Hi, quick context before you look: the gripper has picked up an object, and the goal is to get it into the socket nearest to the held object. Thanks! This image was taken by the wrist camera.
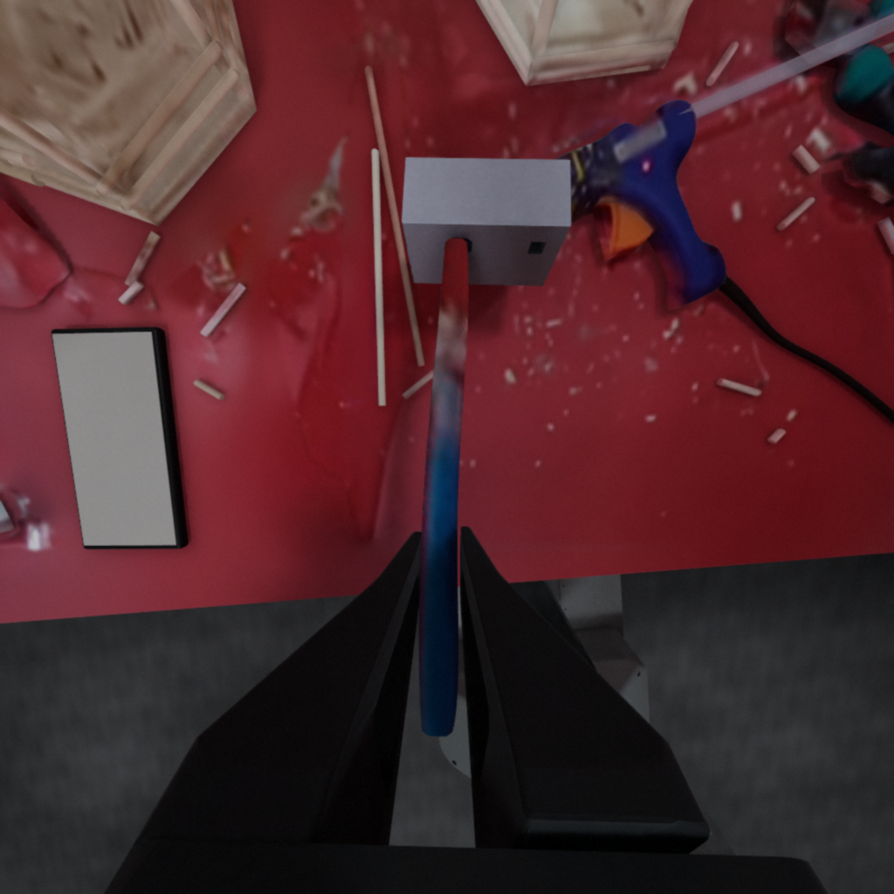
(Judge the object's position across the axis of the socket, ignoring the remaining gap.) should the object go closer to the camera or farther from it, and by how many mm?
farther from the camera, 6.7 mm
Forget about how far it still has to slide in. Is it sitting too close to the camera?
Yes
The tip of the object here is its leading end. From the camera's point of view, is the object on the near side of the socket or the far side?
The near side.
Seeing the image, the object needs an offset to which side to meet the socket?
The right
